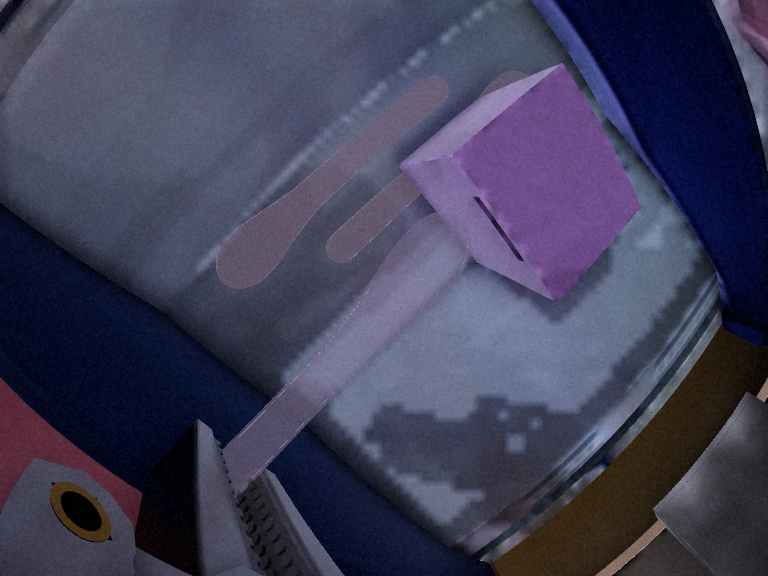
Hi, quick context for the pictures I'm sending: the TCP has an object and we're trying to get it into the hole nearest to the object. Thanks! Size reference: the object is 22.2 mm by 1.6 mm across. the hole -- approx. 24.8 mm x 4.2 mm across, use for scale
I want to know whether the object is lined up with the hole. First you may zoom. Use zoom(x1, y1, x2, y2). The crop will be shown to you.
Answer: zoom(210, 80, 570, 440)
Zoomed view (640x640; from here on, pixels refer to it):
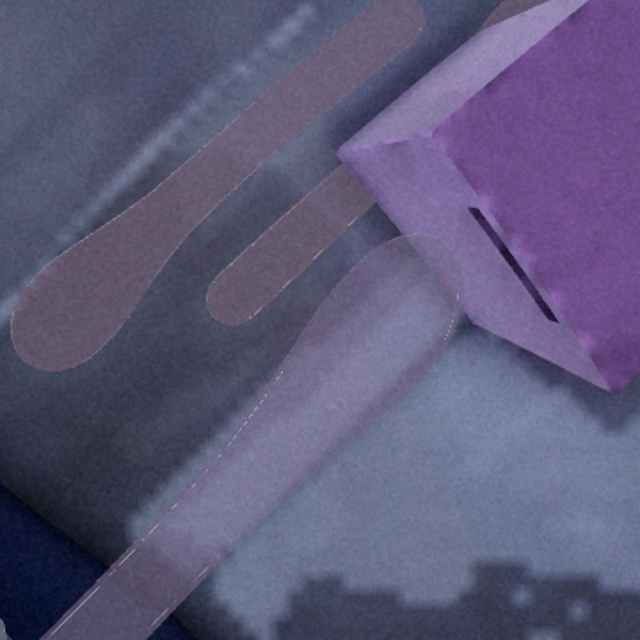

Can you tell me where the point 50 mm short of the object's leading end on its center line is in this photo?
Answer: (235,492)

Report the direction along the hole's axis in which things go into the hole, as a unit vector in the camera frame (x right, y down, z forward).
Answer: [0.74, -0.68, -0.04]

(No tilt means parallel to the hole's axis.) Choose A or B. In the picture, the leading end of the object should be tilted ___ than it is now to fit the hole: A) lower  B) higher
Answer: A

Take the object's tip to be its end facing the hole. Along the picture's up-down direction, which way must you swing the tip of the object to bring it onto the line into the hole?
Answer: Downward

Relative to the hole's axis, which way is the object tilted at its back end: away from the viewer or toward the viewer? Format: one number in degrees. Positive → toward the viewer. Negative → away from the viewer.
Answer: +18

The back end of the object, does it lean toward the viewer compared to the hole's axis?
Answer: Yes

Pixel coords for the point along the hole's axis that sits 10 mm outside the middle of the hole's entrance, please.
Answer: (472,308)

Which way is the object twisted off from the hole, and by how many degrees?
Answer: Clockwise, 12°

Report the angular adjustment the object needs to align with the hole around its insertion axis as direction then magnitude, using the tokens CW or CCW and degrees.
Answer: CCW 12

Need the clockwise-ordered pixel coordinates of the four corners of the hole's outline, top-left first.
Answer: (466,206), (477,207), (560,324), (547,319)

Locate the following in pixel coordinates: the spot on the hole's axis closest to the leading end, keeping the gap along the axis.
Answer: (487,292)

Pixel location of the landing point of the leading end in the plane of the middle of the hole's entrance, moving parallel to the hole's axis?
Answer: (481,230)

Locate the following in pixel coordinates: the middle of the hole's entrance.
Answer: (515,266)
